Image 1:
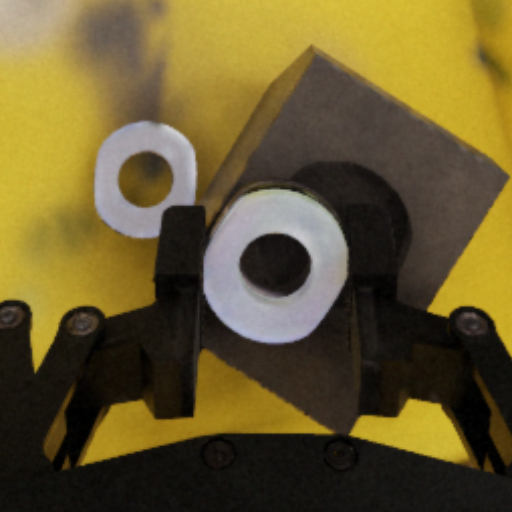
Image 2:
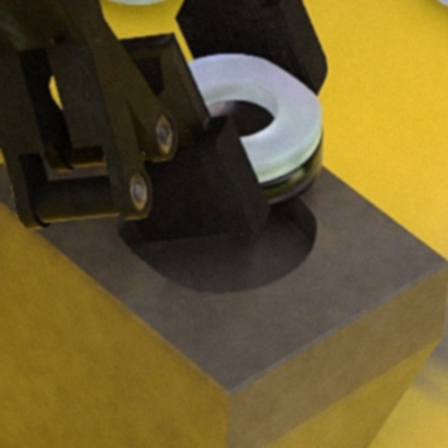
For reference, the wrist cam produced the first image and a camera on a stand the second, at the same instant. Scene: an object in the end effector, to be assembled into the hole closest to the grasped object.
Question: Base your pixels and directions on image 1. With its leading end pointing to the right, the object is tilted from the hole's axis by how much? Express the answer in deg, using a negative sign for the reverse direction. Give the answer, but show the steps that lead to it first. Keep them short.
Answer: Leading end at (274, 249)
10 mm back along its center line: (275, 270)
If it were straight, that would be at (274, 267)
The difference has a component of 0.1 px to the right
At about 5.55 px/mm, that's 0.1 / 5.55 = 0.0 mm
Its rear end leans asin(0.0 / 10) = 0° that way
Answer: 0

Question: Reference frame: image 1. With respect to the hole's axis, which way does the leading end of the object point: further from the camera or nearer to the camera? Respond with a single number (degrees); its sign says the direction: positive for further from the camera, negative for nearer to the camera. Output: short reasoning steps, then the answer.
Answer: Leading end at (274, 249)
10 mm back along its center line: (275, 270)
If it were straight, that would be at (274, 267)
The difference has a component of 3.1 px further from the camera
At about 5.61 px/mm, that's 3.1 / 5.61 = 0.6 mm
Its rear end leans asin(0.6 / 10) = 3° that way, so its leading end points nearer to the camera
Answer: -3

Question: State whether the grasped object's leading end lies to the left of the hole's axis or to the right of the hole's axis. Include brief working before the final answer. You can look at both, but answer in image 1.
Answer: Leading end at (274, 249), hole at (333, 239)
Gap along the axis ≈ 3.5 mm
Pushed straight in, it lands at (274, 243)
Its miss has a component of 59.5 px to the left
Scale that way ≈ 5.15 px/mm
Offset = 59.5 / 5.15 = 11.6 mm
Answer: left
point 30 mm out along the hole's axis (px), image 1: (346, 297)
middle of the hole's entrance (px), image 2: (216, 223)
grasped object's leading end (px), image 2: (233, 158)
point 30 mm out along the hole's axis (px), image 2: (223, 71)
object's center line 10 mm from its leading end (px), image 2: (232, 108)
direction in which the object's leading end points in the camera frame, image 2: [-0.04, 0.74, 0.67]
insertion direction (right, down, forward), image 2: [-0.09, 0.74, 0.67]
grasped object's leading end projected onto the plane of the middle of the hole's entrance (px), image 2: (233, 175)

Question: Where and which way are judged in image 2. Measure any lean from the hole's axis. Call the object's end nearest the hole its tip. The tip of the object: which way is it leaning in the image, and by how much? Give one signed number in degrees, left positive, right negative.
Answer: -3°

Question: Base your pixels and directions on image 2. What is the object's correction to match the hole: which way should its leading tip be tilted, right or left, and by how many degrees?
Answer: Left, 3 degrees
